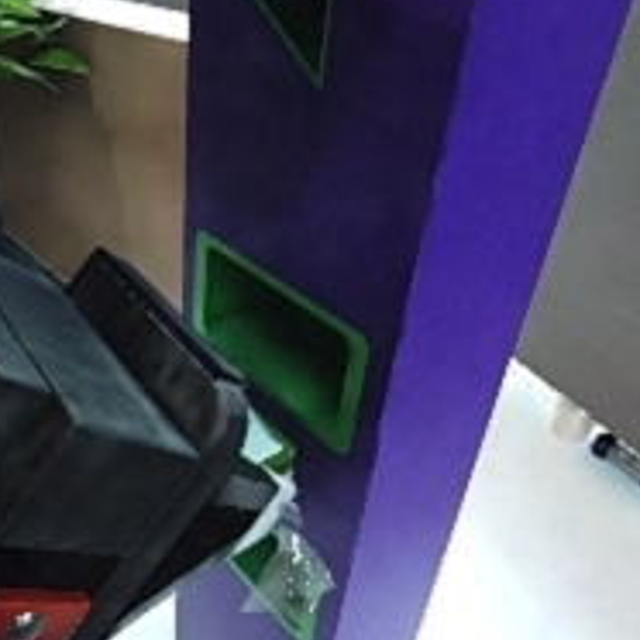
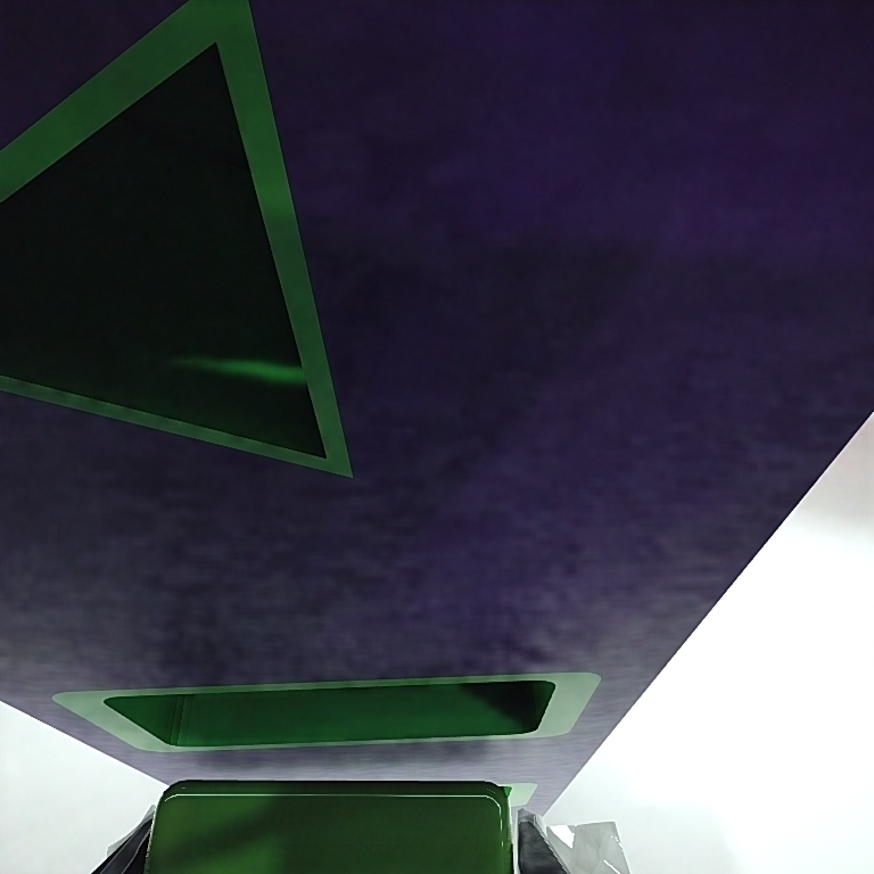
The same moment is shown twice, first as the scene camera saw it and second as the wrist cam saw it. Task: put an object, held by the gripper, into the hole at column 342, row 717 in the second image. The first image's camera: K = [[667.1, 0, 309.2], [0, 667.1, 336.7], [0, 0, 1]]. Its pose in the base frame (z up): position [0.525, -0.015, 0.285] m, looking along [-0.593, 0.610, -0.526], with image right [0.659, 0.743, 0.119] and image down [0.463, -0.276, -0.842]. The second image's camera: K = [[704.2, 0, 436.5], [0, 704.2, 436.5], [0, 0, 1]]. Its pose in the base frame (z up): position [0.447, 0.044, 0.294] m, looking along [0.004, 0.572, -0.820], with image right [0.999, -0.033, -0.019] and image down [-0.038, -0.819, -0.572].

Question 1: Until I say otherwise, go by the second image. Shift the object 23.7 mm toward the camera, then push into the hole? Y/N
No. Turn the object 3 degrees counterclockwise, as seen from its back end. Then make that move, and guide it straight in.
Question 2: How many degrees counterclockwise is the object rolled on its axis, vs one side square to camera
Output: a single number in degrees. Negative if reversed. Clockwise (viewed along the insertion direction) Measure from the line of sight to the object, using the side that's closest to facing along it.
5
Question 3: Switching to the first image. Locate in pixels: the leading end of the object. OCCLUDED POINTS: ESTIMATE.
(237, 422)
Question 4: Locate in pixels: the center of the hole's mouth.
(267, 336)
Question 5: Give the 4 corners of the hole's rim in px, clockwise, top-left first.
(207, 242), (352, 340), (333, 440), (203, 334)
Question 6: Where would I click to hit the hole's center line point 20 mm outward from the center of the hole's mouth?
(185, 365)
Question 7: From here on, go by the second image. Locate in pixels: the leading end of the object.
(341, 789)
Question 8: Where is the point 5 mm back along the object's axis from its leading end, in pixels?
(339, 831)
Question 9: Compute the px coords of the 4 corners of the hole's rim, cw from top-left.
(94, 697), (559, 679), (535, 733), (173, 748)
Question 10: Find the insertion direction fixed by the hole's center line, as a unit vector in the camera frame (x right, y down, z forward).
[-0.03, -0.82, 0.57]
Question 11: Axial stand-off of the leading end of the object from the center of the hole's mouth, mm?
3.8 mm
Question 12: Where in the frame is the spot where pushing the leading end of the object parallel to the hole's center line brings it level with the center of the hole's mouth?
(343, 759)
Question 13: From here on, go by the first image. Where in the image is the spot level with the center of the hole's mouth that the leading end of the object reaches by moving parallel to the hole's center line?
(250, 416)
